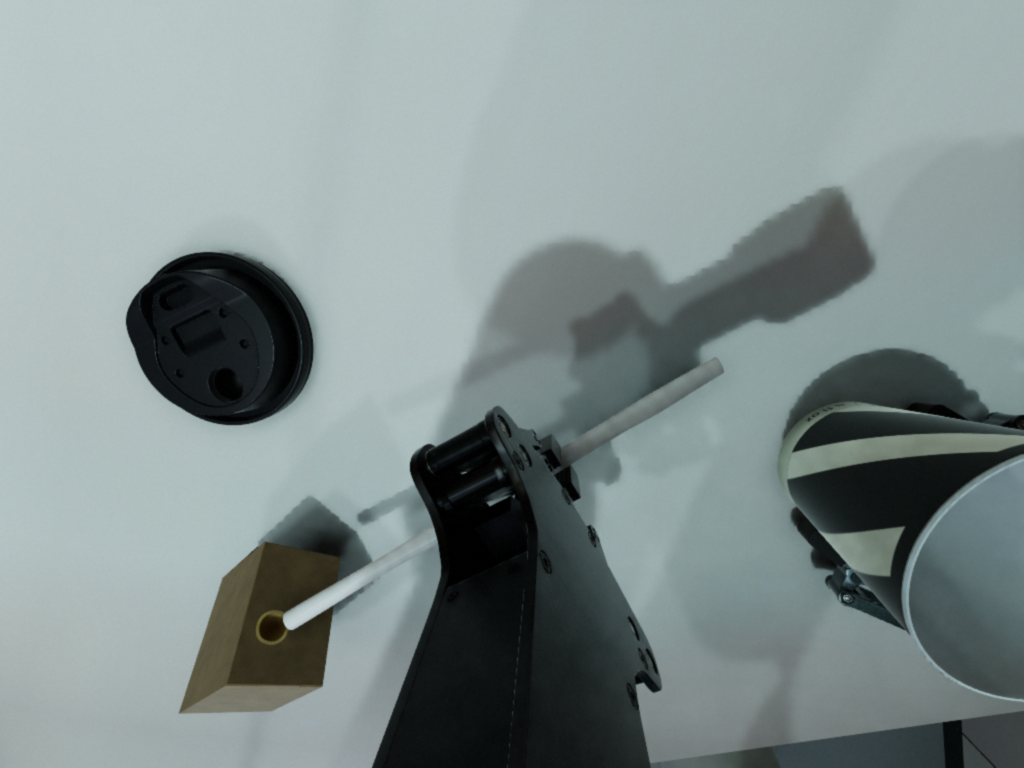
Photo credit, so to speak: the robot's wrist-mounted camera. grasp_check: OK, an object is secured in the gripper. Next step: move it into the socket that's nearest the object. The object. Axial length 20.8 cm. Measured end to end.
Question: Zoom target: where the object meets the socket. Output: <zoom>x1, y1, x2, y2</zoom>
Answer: <zoom>220, 560, 330, 670</zoom>
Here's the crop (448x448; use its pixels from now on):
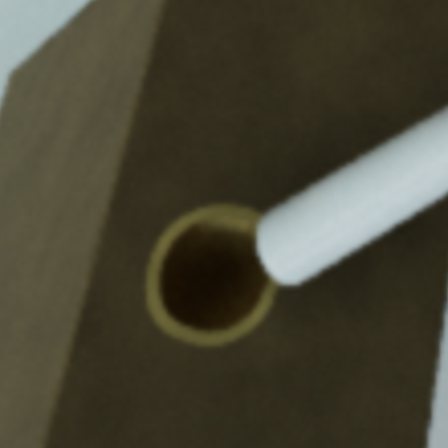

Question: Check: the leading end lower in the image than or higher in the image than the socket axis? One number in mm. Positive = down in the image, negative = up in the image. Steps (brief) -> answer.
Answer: Leading end at (284, 247), socket at (217, 272)
Gap along the axis ≈ 14.9 mm
Pushed straight in, it lands at (216, 291)
Its miss has a component of 19.1 px down in the image
Scale that way ≈ 10.85 px/mm
Offset = 19.1 / 10.85 = 1.8 mm
Answer: 1.8

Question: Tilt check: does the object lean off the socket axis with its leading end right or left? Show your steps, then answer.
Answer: Leading end at (284, 247)
10 mm back along its center line: (366, 198)
If it were straight, that would be at (333, 215)
The difference has a component of 28.7 px right
At about 9.55 px/mm, that's 28.7 / 9.55 = 3.0 mm
Its back end leans asin(3.0 / 10) = 17° that way, so its leading end points left
Answer: Left

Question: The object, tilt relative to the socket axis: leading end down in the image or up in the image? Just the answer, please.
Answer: Down

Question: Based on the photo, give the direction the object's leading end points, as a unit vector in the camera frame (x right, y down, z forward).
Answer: [-0.86, 0.52, 0.02]
